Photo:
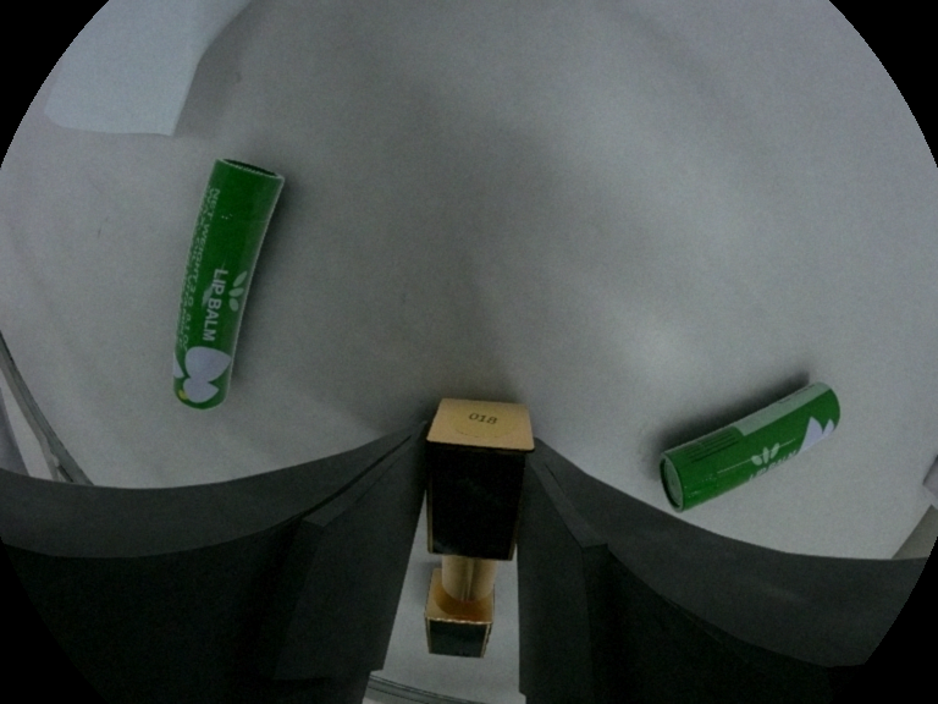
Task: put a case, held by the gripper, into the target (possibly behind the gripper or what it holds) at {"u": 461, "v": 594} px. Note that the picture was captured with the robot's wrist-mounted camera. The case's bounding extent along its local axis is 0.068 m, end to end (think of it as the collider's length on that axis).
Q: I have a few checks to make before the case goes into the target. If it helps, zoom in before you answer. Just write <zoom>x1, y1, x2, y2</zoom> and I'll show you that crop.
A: <zoom>390, 390, 650, 650</zoom>
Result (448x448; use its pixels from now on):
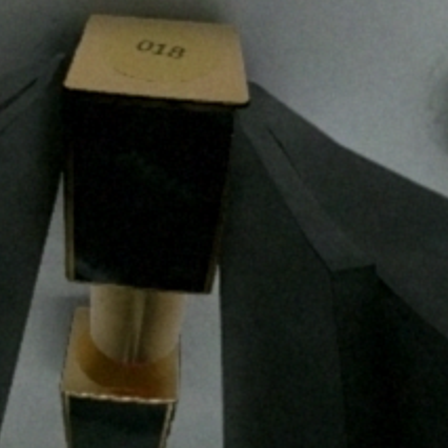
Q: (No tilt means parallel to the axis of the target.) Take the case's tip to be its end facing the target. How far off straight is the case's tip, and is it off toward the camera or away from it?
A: 2.2°, toward the camera
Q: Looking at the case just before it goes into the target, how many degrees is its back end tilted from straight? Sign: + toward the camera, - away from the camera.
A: -2.2°
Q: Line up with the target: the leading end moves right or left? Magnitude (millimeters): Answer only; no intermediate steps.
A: 2 mm left
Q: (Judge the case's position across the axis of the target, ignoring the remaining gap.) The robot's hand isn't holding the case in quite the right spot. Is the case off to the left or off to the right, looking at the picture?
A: It's off to the right.
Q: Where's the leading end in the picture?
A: (133, 343)
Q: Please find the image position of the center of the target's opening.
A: (123, 351)
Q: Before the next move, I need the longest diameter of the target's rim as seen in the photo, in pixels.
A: 95
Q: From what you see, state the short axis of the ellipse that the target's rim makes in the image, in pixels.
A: 74
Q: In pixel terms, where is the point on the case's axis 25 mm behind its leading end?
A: (141, 265)
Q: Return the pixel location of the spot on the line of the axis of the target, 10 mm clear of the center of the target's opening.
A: (125, 326)
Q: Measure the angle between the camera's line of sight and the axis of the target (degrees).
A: 31.3
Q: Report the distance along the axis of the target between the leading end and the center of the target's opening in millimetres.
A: 5 mm
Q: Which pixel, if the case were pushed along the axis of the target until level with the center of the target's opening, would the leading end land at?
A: (132, 354)
